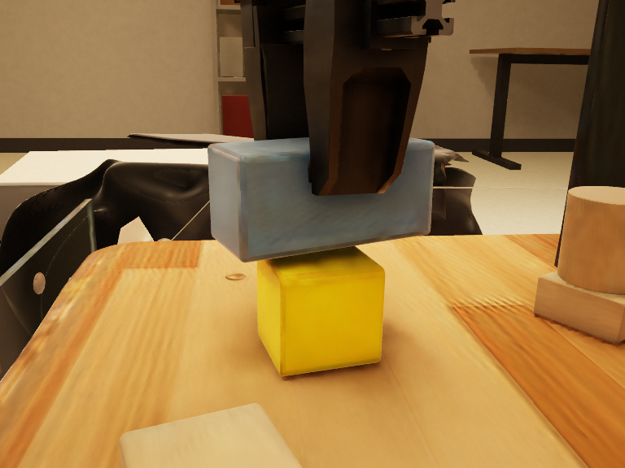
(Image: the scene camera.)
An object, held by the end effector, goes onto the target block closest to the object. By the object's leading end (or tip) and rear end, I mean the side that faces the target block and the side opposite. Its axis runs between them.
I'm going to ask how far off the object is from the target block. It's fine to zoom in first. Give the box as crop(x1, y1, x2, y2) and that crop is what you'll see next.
crop(140, 50, 490, 400)
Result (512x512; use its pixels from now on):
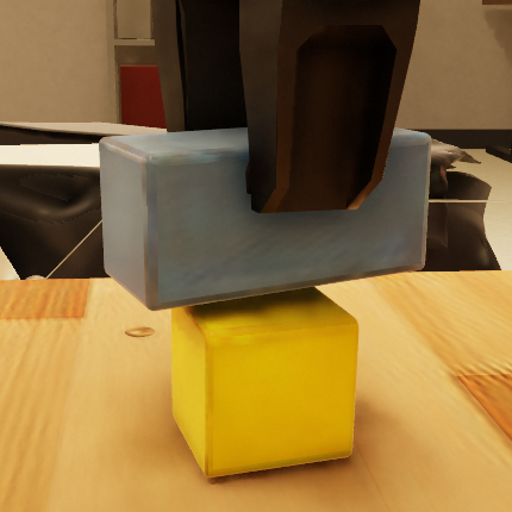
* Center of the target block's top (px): (260,302)
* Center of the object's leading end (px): (265,272)
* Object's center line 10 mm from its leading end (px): (265,225)
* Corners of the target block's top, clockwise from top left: (168,286), (306,276), (362,319), (204,334)
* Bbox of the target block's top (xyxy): [168, 276, 362, 334]
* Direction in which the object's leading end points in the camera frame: [0.01, 0.96, 0.28]
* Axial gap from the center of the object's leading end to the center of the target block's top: 3.6 mm
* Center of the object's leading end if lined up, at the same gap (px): (261,284)
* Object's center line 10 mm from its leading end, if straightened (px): (266,225)
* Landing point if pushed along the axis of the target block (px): (265,289)
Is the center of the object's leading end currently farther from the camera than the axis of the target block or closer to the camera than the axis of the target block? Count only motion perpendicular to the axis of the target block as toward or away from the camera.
Farther
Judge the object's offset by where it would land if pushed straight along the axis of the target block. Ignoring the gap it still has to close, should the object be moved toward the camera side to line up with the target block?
Yes
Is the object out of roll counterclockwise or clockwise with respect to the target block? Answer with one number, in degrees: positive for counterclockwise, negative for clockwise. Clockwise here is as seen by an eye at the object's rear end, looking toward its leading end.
8
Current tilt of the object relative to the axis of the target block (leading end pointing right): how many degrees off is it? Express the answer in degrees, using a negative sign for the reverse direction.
1
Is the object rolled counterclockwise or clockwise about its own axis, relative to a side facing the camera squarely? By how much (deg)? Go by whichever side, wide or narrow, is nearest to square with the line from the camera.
26° counterclockwise
